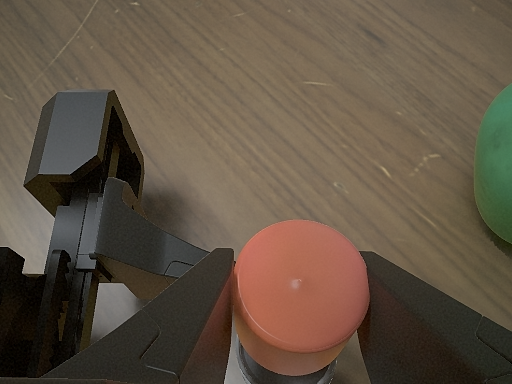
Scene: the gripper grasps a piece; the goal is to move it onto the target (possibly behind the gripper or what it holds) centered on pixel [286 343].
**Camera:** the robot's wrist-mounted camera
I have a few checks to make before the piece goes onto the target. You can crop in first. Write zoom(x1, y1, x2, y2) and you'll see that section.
zoom(120, 134, 370, 384)
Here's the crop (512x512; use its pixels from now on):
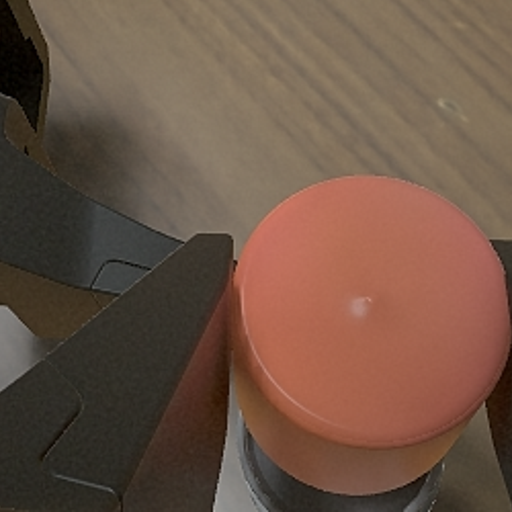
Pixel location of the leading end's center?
(352,370)
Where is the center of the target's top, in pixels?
(340,429)
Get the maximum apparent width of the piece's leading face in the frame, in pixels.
241 px
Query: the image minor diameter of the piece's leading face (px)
231 px
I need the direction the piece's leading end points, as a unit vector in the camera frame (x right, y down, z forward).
[-0.01, 0.49, 0.87]
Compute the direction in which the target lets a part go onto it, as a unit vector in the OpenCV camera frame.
[0.07, 0.43, 0.90]
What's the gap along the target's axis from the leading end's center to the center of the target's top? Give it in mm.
Hard to tell when looking along the axis: probably 0 to 11 mm. A look from the side would settle it.
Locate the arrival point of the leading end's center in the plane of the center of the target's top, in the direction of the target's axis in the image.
(352,377)
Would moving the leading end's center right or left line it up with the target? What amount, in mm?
Left, 1.6 mm
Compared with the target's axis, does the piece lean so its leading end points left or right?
Left
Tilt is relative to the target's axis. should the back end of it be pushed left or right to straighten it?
left
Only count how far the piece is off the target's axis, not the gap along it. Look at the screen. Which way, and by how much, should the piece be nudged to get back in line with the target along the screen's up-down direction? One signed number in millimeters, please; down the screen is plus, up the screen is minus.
+5.9 mm
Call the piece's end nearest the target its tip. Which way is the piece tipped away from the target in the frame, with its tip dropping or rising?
dropping
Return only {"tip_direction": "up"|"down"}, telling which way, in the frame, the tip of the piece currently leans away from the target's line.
{"tip_direction": "down"}
